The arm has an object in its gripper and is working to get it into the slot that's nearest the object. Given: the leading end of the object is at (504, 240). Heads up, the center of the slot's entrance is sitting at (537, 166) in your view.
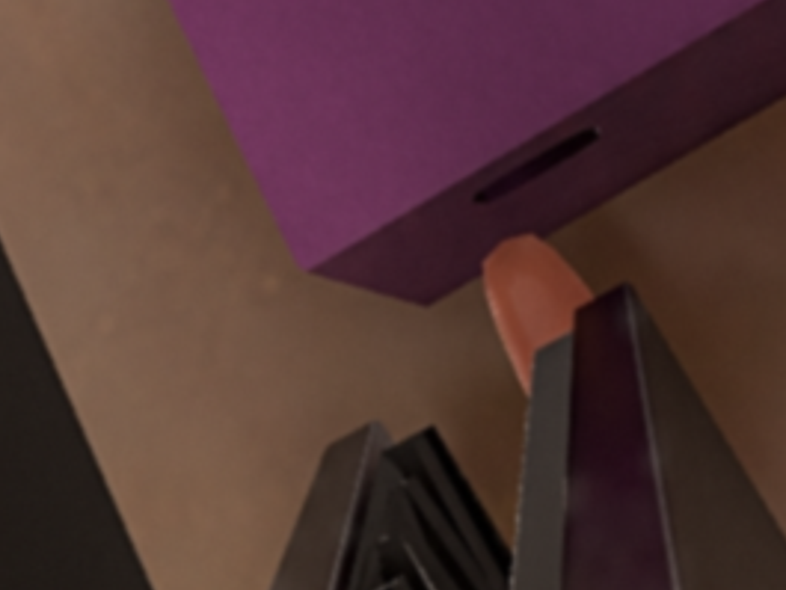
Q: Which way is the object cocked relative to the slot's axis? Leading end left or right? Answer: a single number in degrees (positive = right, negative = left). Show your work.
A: Leading end at (504, 240)
10 mm back along its center line: (586, 381)
If it were straight, that would be at (578, 383)
The difference has a component of 7.9 px right
At about 16.43 px/mm, that's 7.9 / 16.43 = 0.5 mm
Its back end leans asin(0.5 / 10) = 3° that way, so its leading end points left
Answer: -3

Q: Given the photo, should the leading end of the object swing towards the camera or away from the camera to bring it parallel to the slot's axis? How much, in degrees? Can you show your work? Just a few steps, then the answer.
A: If it were straight, the object would be seen about 76° from end-on
It's seen about 85° from end-on
Its back end leans 85 - 76 = 9° away from the camera, so its leading end points towards the camera
Answer: 9° away

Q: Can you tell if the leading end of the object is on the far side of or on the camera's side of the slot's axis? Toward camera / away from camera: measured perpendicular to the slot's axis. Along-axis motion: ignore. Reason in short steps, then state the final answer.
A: Leading end at (504, 240), slot at (537, 166)
Gap along the axis ≈ 1.6 mm
Pushed straight in, it lands at (492, 218)
Its miss has a component of 24.7 px away from the camera
Scale that way ≈ 4.19 px/mm
Offset = 24.7 / 4.19 = 5.9 mm
Answer: Far side

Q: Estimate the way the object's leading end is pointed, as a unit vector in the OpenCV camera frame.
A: [-0.50, -0.84, 0.19]
